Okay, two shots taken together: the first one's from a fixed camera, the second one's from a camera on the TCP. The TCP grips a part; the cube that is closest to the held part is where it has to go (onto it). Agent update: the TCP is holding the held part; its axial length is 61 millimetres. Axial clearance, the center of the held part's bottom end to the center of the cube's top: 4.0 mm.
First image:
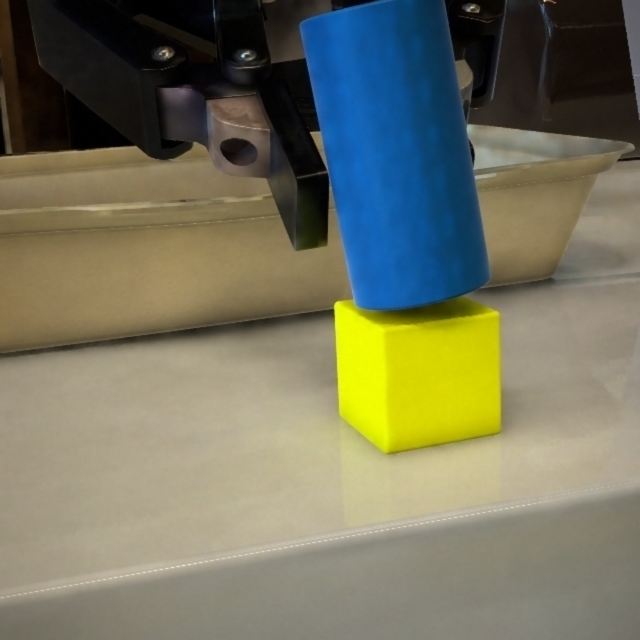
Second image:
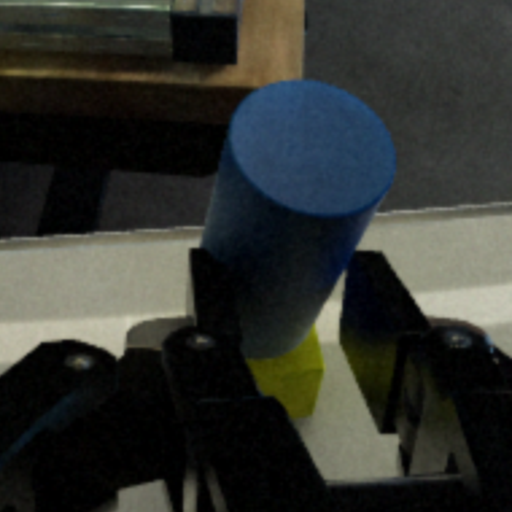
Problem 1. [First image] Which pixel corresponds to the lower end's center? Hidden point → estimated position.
(422, 291)

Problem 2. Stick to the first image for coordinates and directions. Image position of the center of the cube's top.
(414, 305)

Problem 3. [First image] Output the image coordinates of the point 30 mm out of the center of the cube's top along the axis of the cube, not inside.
(411, 169)

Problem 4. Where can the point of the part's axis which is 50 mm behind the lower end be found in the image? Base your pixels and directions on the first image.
(376, 59)

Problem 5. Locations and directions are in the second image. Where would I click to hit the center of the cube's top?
(255, 325)

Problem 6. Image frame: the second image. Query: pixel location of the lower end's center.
(252, 301)

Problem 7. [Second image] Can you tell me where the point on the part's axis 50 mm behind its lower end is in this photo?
(303, 180)

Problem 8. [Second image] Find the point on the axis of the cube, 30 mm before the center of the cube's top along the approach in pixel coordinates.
(261, 252)

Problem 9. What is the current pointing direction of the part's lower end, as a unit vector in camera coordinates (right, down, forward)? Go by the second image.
[-0.13, 0.56, 0.82]

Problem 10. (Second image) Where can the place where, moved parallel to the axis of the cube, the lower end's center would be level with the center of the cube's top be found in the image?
(252, 310)

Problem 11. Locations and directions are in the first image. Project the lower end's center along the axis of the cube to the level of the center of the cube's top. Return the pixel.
(423, 309)

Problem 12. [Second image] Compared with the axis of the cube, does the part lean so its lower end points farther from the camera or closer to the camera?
farther

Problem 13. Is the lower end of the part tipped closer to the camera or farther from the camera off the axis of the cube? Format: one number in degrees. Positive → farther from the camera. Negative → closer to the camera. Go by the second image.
4.1

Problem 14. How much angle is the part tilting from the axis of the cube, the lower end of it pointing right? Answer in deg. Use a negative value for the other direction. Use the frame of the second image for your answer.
-9.0

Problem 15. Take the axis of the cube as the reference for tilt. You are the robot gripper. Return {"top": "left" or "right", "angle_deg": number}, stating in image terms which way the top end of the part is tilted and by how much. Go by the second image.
{"top": "right", "angle_deg": 9.0}

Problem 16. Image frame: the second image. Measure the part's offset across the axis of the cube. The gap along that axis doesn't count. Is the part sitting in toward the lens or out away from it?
out

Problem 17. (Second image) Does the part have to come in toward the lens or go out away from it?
in

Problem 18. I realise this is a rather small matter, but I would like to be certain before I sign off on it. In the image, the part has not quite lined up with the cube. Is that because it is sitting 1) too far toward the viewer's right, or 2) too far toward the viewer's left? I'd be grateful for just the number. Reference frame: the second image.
2

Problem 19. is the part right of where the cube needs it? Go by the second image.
no

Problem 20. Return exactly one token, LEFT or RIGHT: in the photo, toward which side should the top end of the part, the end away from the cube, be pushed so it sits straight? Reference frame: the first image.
RIGHT

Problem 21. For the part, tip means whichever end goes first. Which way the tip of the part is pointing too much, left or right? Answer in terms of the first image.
It points too much to the right.
